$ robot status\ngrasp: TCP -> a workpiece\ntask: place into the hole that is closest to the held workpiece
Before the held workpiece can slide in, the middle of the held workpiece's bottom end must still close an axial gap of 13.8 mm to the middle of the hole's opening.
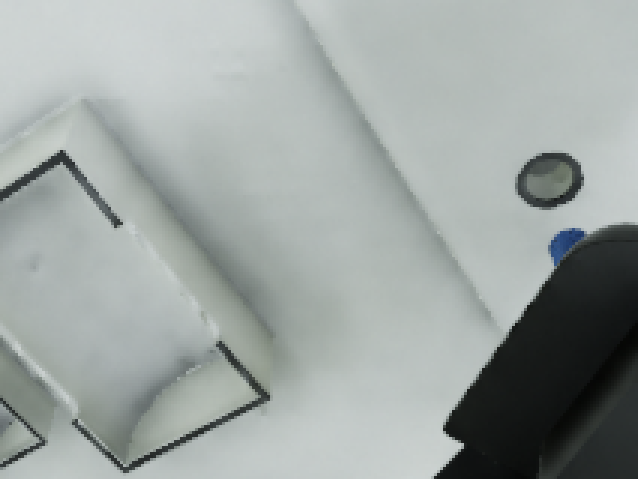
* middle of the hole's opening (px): (550, 180)
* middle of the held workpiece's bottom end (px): (570, 245)
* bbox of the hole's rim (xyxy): [526, 159, 573, 201]
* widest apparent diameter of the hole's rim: 49 px
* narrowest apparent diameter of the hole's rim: 40 px
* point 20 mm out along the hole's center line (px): (572, 239)
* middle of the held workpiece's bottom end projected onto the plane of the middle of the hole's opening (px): (555, 205)
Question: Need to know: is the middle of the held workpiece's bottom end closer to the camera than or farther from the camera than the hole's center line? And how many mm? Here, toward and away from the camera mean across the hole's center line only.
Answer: farther, 6 mm
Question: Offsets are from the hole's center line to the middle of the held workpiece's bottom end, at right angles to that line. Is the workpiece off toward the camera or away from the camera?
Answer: away from the camera
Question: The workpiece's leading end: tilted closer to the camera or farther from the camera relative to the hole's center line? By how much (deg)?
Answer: Unclear from this view: somewhere between 26.0° closer and 5.0° farther. A closer look or another angle would help.
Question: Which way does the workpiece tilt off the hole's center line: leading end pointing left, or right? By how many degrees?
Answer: Can't tell exactly from this view: somewhere between 14.0° left and 17.0° right. A closer look or another angle would help.
